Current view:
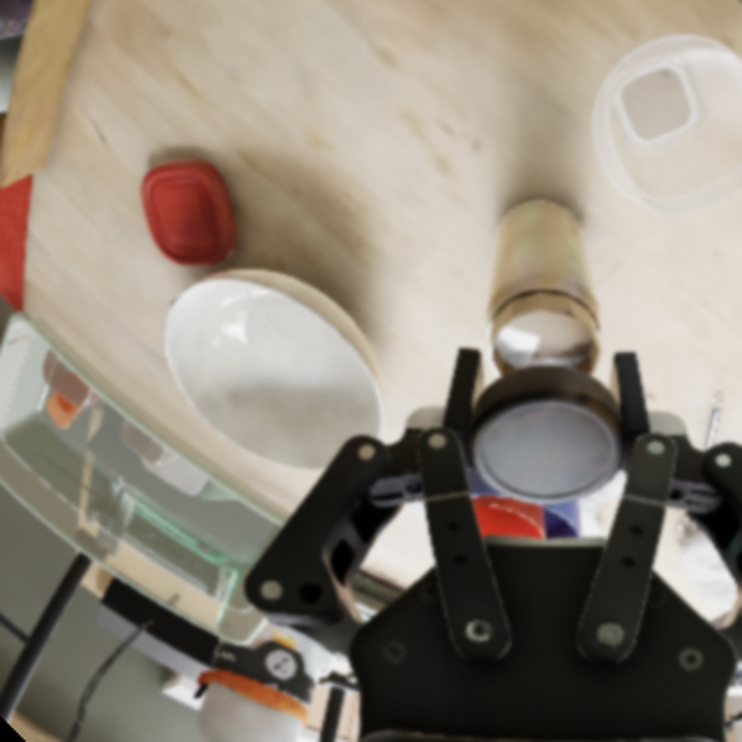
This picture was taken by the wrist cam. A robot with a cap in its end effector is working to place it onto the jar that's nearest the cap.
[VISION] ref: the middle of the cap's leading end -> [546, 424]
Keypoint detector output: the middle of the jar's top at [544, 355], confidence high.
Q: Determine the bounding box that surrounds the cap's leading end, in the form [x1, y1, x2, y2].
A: [471, 362, 620, 477]
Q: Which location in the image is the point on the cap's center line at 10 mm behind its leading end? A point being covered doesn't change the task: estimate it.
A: [547, 444]
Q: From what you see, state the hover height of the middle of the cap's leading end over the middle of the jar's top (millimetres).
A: 33.6 mm
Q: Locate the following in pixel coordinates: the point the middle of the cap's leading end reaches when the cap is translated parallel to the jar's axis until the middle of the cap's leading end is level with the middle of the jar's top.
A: [544, 361]
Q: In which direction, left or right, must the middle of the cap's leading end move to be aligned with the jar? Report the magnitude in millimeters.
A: Left, 0.3 mm
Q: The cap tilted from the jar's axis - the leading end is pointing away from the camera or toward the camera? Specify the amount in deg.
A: Away, 8 deg
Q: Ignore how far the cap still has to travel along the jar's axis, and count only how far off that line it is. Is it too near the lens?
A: No
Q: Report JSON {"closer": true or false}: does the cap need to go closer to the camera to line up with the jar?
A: {"closer": true}
